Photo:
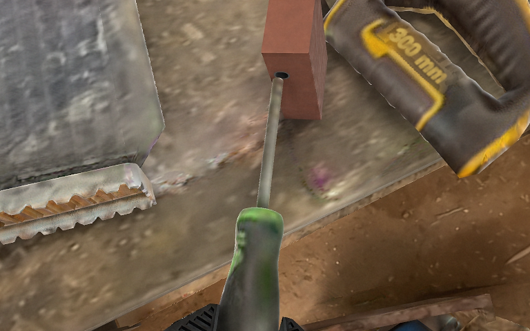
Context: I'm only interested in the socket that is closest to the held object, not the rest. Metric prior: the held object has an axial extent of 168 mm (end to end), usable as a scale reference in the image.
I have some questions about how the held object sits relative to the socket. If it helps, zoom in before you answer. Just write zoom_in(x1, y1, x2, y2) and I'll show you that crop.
zoom_in(240, 40, 340, 140)
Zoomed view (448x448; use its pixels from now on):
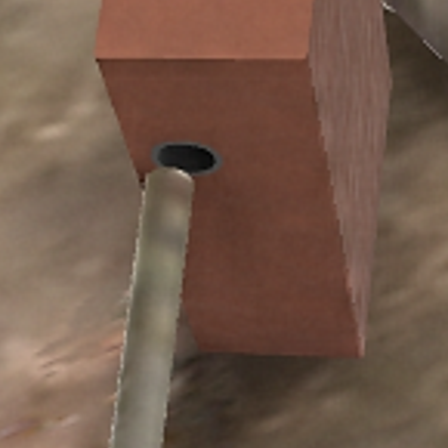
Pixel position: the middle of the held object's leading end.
(170, 176)
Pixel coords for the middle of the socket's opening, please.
(186, 158)
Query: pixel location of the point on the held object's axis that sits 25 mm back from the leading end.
(140, 375)
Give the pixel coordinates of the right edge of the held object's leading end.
(194, 179)
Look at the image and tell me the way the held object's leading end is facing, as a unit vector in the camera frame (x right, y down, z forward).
[0.14, -0.94, 0.32]
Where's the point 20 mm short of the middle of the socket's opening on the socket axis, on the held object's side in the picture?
(164, 317)
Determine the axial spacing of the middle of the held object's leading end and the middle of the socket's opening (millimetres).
2.6 mm
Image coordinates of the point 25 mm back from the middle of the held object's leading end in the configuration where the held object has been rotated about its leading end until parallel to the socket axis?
(143, 377)
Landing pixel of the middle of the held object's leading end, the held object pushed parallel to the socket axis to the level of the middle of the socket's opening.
(173, 156)
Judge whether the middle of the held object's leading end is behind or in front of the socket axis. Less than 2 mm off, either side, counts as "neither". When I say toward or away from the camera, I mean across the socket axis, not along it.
neither
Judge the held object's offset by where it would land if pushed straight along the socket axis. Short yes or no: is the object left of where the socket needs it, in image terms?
Yes
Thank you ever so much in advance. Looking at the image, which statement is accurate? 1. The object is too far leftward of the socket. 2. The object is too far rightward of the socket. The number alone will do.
1
